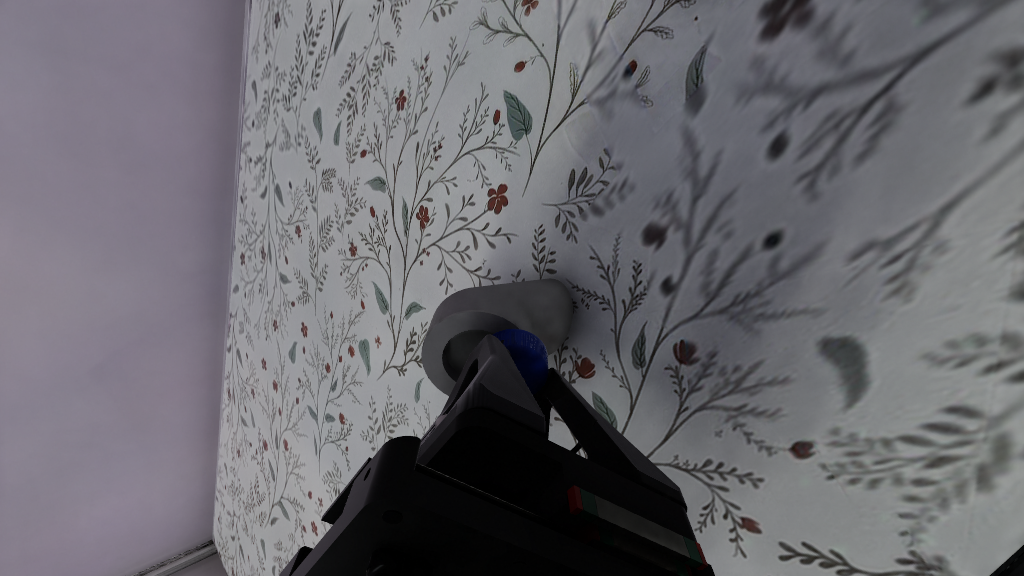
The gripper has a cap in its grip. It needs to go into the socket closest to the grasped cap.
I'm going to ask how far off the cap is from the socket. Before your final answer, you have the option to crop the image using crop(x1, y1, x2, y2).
crop(400, 250, 620, 470)
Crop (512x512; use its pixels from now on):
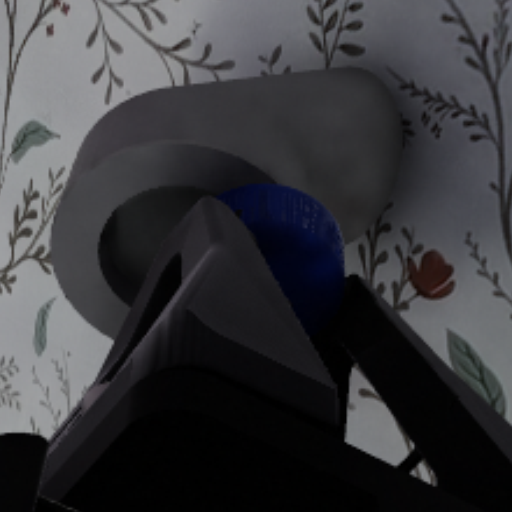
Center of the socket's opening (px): (180, 257)
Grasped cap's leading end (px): (263, 248)
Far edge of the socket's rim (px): (176, 323)
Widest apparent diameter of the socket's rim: 166 px
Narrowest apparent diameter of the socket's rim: 137 px
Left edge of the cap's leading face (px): (184, 243)
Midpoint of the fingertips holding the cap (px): (265, 266)
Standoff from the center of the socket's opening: 2 mm
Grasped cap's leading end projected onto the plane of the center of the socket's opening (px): (263, 243)
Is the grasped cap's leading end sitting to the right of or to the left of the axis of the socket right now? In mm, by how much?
Right, 16 mm
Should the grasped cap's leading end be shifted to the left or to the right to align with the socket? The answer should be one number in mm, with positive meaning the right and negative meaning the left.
-16
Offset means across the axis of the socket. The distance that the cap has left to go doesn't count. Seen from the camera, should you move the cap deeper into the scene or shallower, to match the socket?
Deeper
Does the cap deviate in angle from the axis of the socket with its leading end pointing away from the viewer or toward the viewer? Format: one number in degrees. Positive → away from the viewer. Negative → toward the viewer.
-4
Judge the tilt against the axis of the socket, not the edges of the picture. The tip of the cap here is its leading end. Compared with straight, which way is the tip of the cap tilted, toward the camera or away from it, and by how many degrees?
Toward the camera, 4°
